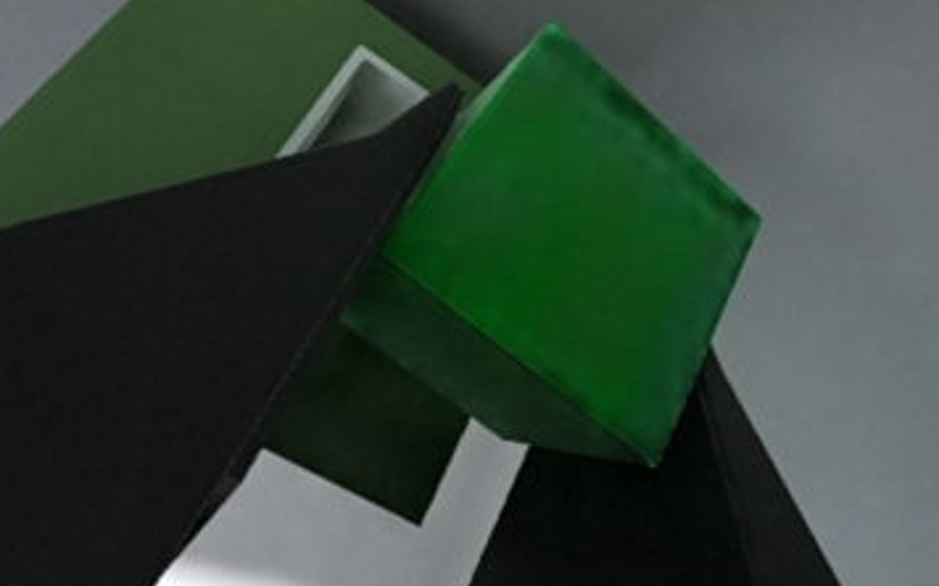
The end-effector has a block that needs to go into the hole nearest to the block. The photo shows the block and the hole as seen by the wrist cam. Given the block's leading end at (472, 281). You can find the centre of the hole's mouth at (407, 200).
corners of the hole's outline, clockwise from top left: (364, 57), (537, 180), (452, 351), (242, 225)
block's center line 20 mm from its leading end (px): (526, 261)
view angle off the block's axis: 25 degrees
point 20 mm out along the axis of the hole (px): (446, 161)
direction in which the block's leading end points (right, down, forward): [-0.43, 0.21, 0.88]
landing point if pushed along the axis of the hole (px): (462, 285)
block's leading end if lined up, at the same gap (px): (414, 193)
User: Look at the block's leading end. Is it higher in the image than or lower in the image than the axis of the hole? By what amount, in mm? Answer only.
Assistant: 14.6 mm lower
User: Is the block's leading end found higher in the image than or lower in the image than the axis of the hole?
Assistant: lower
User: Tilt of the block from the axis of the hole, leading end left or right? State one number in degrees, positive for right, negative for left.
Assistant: -1
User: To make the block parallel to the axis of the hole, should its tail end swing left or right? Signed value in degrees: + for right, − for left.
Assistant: -1
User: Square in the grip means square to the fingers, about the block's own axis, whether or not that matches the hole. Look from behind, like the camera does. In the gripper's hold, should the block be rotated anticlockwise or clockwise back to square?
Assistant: It should be rotated anticlockwise by 6 degrees.
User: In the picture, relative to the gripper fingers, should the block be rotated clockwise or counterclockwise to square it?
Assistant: It should be rotated counterclockwise.
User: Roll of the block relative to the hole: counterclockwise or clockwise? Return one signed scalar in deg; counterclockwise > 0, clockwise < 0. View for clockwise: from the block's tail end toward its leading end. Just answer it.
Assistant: -6
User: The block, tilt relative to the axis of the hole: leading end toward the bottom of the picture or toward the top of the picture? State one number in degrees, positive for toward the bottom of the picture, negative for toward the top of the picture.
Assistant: -1
